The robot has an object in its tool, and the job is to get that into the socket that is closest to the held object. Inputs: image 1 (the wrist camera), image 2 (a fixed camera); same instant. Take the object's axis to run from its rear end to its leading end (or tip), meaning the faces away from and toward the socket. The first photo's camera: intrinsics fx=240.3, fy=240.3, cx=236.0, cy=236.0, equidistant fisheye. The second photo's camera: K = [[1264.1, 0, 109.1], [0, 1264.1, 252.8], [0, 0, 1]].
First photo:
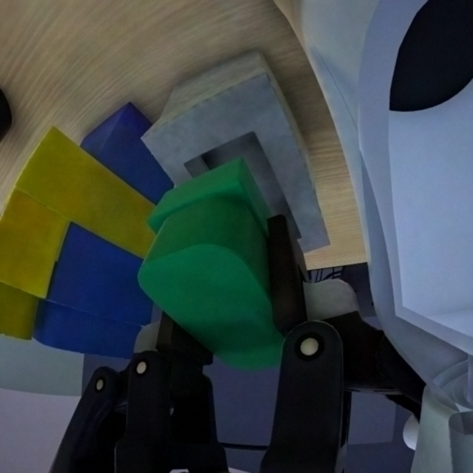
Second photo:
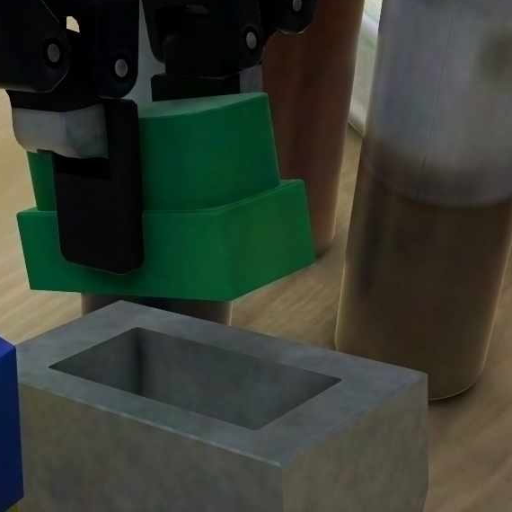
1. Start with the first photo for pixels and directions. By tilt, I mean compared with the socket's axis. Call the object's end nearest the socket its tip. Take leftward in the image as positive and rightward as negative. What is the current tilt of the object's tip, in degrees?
-3°
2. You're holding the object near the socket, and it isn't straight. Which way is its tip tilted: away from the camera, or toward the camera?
away
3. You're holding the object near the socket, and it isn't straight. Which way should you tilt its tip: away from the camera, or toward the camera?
toward
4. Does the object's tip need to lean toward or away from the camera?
It needs to lean toward the camera.
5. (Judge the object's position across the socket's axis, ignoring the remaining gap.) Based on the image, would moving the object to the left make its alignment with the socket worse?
Yes
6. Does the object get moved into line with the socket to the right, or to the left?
right
